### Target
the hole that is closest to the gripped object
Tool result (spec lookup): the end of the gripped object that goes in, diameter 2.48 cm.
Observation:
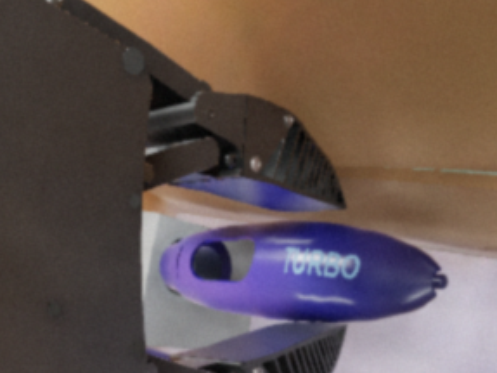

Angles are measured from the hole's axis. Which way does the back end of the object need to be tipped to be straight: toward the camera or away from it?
The back end needs to be tipped away from the camera.
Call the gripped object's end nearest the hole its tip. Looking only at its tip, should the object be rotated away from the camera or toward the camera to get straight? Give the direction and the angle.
Toward the camera, 5.9°
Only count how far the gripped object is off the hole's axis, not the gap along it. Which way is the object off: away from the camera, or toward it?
toward
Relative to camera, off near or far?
Near
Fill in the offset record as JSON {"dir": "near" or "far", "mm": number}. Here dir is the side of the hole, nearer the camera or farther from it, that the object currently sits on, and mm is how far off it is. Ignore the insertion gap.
{"dir": "near", "mm": 5.6}
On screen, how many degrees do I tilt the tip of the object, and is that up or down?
5.4°, up
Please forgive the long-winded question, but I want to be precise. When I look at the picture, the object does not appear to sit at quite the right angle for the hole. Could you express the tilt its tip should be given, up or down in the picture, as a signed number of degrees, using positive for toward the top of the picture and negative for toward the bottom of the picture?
+5.4°
